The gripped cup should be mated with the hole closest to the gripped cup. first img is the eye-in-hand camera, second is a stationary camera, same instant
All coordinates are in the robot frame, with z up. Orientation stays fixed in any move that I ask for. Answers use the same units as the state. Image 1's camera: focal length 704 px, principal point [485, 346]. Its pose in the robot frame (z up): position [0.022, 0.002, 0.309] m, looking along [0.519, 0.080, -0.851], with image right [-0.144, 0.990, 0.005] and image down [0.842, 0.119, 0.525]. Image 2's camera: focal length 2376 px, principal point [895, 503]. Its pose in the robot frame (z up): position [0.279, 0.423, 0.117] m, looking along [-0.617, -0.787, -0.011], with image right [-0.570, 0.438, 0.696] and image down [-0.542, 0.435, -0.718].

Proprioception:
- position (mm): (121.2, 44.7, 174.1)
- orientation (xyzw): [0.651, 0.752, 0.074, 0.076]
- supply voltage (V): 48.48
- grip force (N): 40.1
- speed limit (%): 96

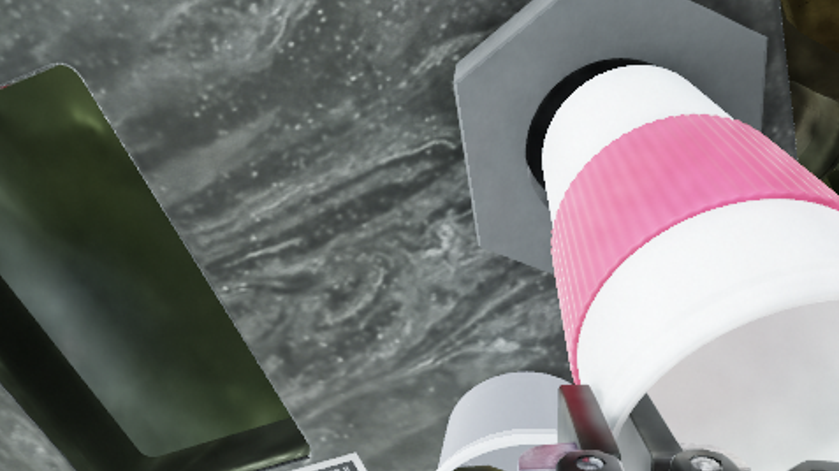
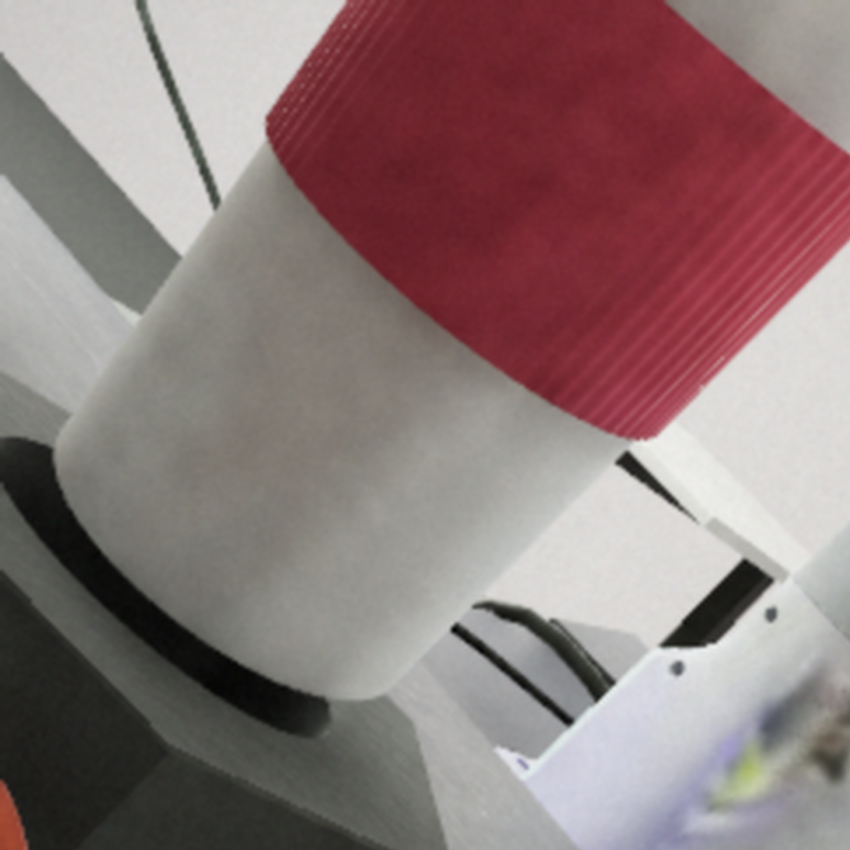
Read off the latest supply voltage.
48.48 V
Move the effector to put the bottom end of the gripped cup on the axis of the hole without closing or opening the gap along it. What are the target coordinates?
(124.5, 41.6, 174.1)
